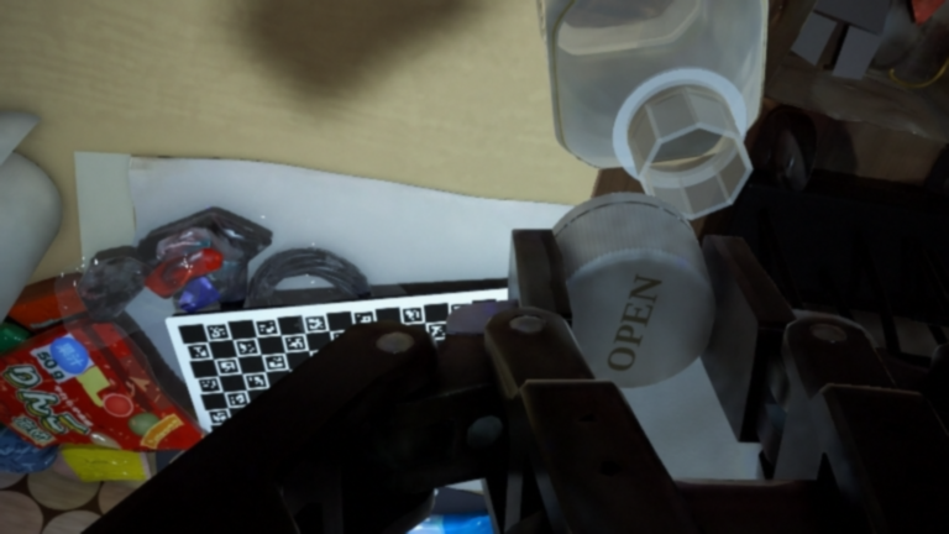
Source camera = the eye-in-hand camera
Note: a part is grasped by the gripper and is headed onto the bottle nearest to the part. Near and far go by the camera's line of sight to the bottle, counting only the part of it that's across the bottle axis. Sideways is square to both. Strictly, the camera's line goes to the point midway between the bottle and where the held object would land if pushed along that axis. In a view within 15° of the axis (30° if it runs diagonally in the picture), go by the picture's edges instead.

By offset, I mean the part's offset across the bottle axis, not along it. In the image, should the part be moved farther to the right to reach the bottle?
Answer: Yes
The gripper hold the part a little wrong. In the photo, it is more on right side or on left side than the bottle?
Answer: Left side
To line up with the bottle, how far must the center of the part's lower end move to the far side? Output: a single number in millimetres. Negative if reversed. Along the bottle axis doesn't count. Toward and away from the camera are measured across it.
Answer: 8.3
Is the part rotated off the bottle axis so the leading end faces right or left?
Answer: left
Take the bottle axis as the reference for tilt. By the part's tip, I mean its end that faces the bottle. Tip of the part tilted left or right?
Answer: Left
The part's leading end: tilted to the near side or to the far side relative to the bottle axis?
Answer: far side
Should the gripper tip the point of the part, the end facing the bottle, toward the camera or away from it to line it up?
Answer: Toward the camera
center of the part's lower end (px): [618, 263]
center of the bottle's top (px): [695, 172]
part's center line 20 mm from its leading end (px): [633, 320]
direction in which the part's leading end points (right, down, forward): [0.01, -0.50, 0.86]
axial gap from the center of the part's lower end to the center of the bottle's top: 35.0 mm
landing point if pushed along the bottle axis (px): [598, 170]
